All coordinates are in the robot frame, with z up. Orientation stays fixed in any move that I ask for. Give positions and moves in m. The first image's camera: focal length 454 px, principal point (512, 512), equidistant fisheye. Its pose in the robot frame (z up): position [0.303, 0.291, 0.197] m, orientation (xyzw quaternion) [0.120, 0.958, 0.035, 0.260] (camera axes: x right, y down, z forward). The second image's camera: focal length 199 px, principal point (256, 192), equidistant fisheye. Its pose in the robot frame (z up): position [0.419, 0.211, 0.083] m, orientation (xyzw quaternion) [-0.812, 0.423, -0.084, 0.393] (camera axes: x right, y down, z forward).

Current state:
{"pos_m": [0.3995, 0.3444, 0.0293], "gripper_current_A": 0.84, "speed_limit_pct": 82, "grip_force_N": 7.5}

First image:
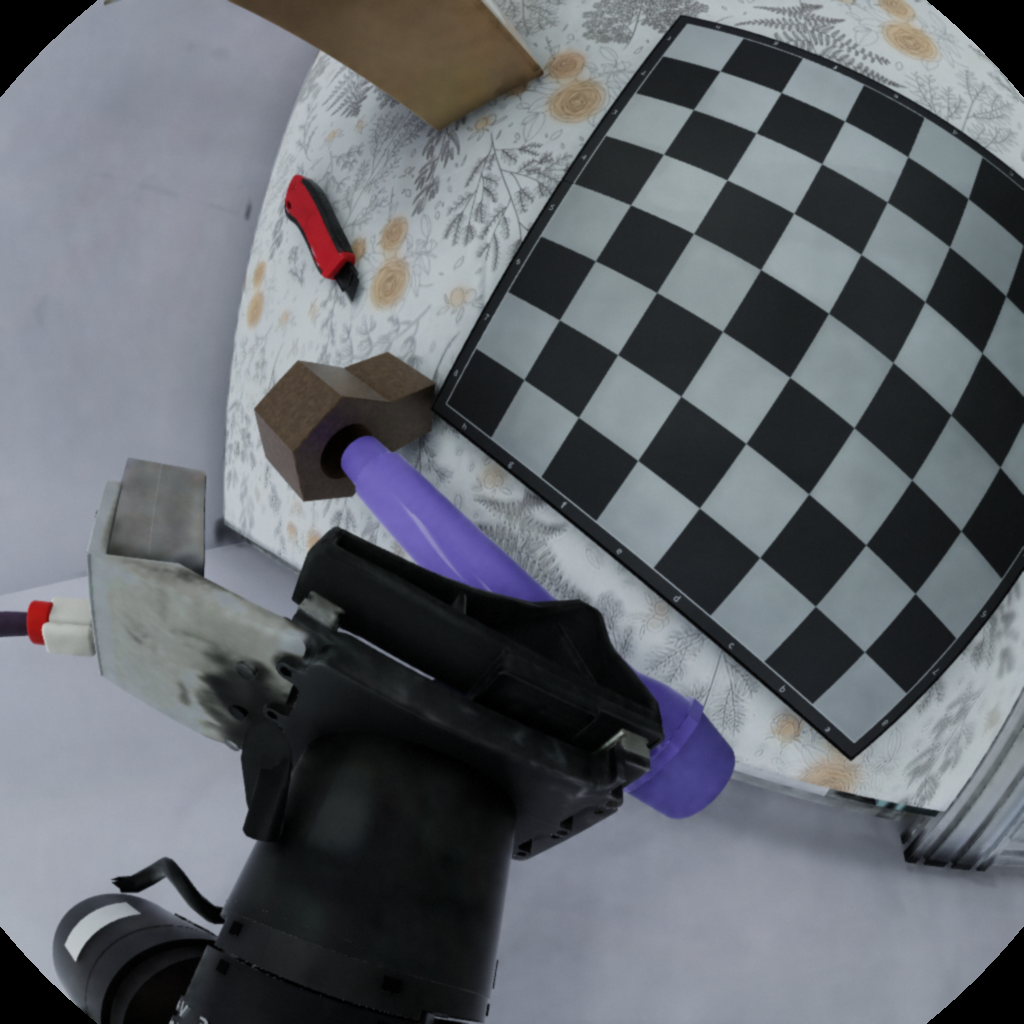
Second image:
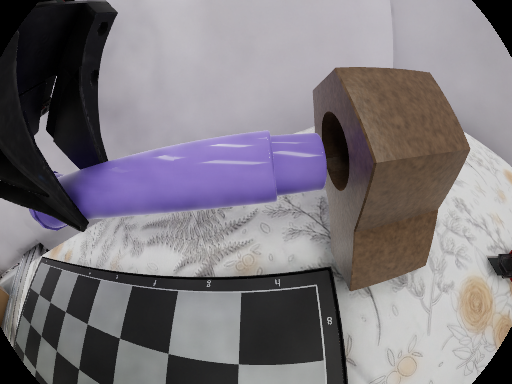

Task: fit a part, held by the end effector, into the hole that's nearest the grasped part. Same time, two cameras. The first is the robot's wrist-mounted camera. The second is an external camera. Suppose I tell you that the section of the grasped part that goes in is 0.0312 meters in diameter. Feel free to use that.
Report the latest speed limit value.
82%

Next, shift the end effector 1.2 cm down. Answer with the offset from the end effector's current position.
[0.0000, 0.0000, -0.0120]
